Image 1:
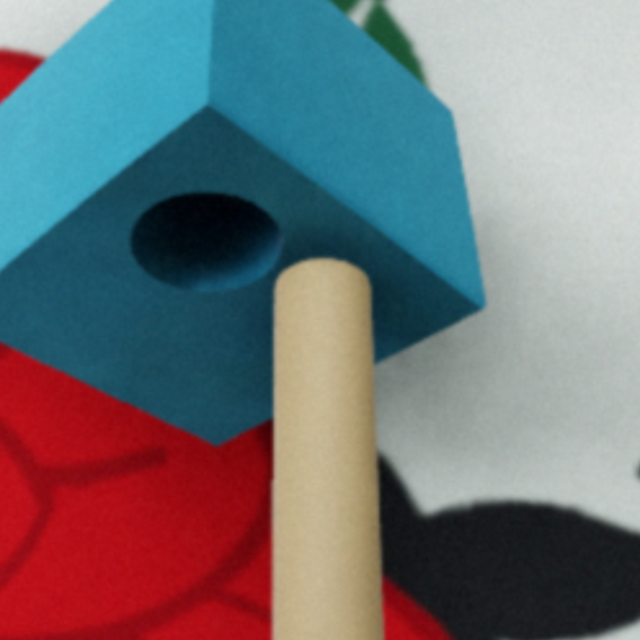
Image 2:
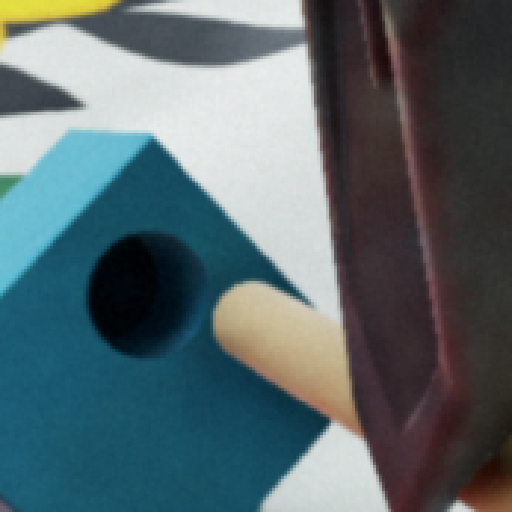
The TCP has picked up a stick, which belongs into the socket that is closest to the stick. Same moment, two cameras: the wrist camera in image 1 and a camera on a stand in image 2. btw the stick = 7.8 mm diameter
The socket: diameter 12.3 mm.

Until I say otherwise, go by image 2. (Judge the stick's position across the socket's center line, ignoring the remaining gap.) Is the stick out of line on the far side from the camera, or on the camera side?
On the far side from the camera, 10 mm.
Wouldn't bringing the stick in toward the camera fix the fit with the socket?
Yes
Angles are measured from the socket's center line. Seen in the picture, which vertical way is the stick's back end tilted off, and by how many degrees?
Down, 6°
